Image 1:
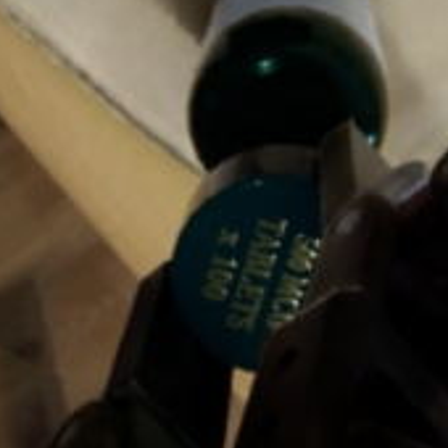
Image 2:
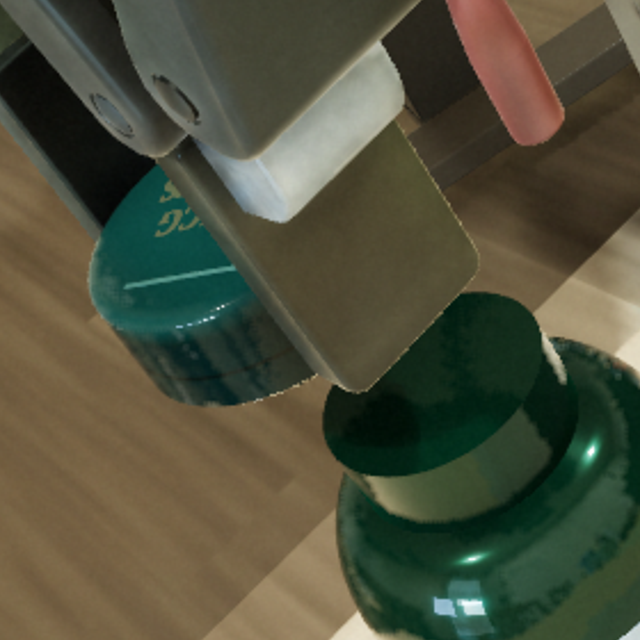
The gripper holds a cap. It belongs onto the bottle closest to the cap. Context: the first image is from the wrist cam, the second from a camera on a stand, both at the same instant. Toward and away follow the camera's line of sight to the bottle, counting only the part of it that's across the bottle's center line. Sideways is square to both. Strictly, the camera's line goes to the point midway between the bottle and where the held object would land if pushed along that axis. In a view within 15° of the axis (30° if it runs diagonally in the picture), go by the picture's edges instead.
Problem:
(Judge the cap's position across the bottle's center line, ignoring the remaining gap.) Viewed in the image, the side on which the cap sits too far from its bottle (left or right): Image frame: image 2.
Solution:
Left

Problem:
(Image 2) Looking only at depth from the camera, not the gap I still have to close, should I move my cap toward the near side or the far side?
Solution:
Toward the near side.

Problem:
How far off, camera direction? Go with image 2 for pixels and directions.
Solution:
3 mm too far from the camera.
